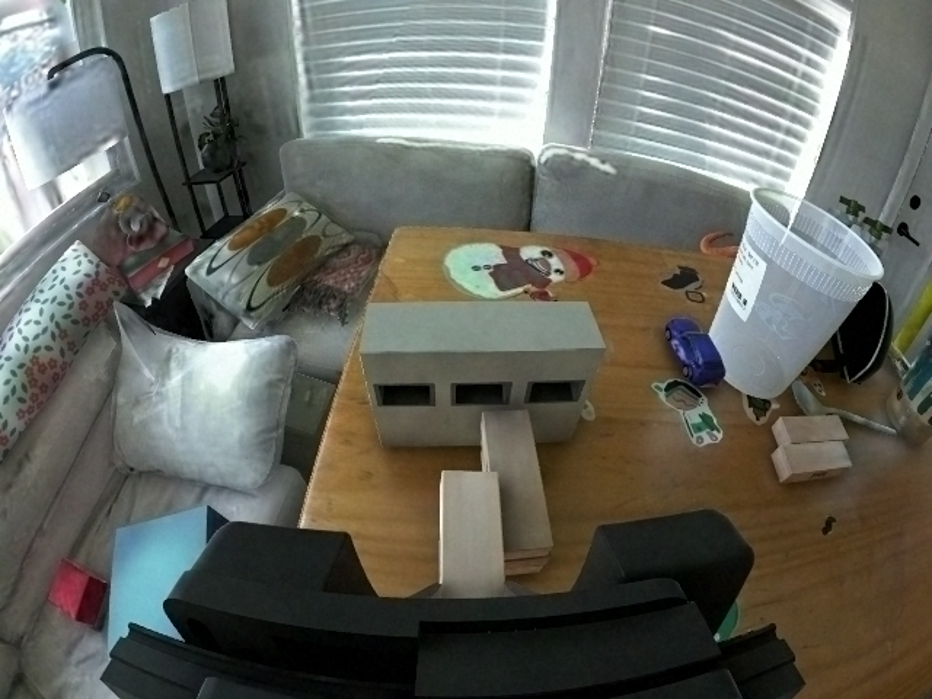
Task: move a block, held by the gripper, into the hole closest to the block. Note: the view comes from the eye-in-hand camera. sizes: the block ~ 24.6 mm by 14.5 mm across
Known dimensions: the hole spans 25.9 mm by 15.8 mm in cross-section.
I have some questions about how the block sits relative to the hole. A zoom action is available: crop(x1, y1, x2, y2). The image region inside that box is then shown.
crop(310, 310, 630, 630)
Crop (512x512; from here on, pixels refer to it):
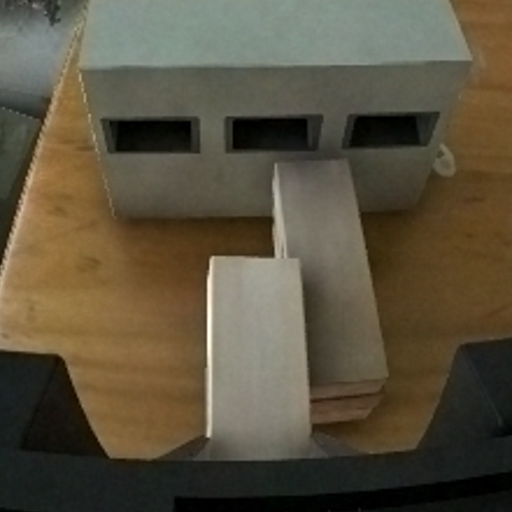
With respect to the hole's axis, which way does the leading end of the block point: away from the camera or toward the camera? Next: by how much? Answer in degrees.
away, 0.3 deg
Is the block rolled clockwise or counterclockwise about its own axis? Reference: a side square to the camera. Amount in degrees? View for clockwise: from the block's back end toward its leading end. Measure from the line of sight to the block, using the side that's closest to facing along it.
clockwise, 7.2 deg
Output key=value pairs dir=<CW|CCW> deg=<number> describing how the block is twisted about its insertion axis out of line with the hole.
dir=CW deg=4.7
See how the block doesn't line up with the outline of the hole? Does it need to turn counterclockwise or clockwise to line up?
counterclockwise
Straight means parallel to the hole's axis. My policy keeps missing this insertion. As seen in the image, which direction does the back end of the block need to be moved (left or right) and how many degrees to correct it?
Right, 1.6 degrees
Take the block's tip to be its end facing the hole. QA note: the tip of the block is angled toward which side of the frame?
Right
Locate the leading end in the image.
(253, 268)
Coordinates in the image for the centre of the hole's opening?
(272, 134)
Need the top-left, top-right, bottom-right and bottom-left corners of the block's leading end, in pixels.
(210, 254), (301, 257), (292, 280), (207, 277)
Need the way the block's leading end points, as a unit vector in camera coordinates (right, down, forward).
[-0.02, -0.71, 0.71]
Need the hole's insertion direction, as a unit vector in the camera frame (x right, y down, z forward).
[-0.05, -0.71, 0.70]
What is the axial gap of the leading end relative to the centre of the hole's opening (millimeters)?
47.7 mm
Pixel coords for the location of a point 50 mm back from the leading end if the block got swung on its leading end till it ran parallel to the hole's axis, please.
(263, 442)
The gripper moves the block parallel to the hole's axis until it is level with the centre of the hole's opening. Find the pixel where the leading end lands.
(245, 135)
